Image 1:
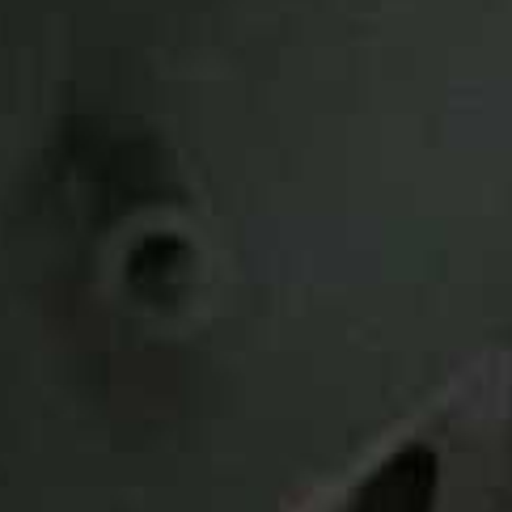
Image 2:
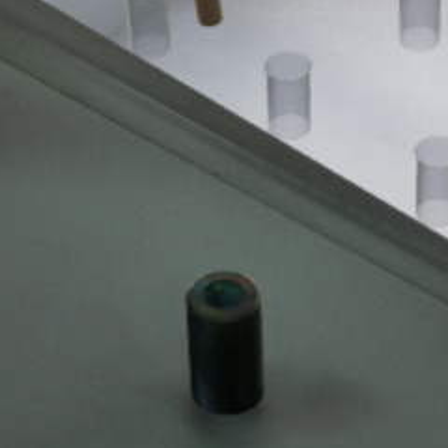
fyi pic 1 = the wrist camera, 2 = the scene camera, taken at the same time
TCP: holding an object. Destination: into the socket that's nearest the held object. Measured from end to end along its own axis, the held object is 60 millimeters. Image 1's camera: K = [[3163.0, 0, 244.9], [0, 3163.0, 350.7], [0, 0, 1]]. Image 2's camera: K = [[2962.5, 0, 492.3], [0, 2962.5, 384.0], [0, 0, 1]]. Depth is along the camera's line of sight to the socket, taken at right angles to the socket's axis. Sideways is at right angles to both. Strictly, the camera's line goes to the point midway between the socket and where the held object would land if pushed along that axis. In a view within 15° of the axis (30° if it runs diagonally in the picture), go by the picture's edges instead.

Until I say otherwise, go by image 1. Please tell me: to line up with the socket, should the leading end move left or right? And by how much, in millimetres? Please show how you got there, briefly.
Leading end at (300, 493), socket at (162, 271)
Gap along the axis ≈ 34.4 mm
Pushed straight in, it lands at (189, 261)
Its miss has a component of 29.1 px right
Scale that way ≈ 17.57 px/mm
Offset = 29.1 / 17.57 = 1.7 mm
So: left, 1.7 mm
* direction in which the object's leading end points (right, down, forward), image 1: [-0.29, -0.16, 0.94]
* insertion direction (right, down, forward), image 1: [-0.17, -0.34, 0.92]
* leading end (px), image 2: (211, 21)
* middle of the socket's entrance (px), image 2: (223, 294)
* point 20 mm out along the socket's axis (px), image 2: (216, 146)
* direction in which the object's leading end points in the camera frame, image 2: [0.11, 0.82, 0.56]
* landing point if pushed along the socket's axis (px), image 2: (223, 283)

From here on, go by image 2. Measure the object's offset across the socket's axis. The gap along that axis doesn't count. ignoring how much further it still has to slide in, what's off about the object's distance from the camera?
it's too far

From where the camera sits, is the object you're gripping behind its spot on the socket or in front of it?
Behind
